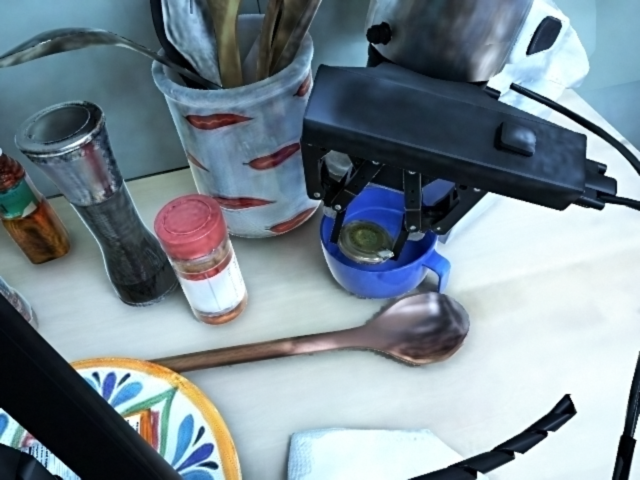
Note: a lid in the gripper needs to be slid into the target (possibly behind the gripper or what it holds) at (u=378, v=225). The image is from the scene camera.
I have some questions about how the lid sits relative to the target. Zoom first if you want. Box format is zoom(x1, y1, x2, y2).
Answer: zoom(250, 130, 540, 420)
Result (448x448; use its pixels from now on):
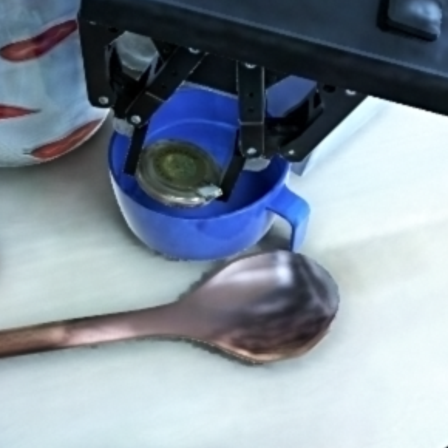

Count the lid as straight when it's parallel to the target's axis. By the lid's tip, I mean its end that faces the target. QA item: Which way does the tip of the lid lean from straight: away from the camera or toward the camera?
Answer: The tip leans 3.5° toward the camera.

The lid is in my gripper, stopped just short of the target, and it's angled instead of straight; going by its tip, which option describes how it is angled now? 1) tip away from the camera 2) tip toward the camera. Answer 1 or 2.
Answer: 2

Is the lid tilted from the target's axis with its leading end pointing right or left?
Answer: Left

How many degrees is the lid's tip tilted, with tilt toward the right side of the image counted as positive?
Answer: -14.3°

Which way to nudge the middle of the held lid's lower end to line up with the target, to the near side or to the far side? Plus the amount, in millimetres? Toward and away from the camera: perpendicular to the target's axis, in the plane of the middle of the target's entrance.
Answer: 33.8 mm to the far side

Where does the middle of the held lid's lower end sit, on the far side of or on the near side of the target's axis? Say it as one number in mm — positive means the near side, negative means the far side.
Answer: 33.8

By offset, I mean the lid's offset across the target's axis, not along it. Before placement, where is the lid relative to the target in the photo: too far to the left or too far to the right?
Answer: It's too far to the left.

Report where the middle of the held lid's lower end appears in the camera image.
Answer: (177, 175)

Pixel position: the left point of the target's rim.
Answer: (111, 151)

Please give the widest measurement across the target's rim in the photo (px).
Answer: 174

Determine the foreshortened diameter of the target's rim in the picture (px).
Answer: 126

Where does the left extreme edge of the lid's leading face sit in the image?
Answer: (133, 169)

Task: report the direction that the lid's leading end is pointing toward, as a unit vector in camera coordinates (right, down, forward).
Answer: [-0.15, 0.70, 0.70]

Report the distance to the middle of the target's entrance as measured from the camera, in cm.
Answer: 47.3 cm

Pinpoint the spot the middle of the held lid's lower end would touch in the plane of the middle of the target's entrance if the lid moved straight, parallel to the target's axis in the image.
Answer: (178, 192)
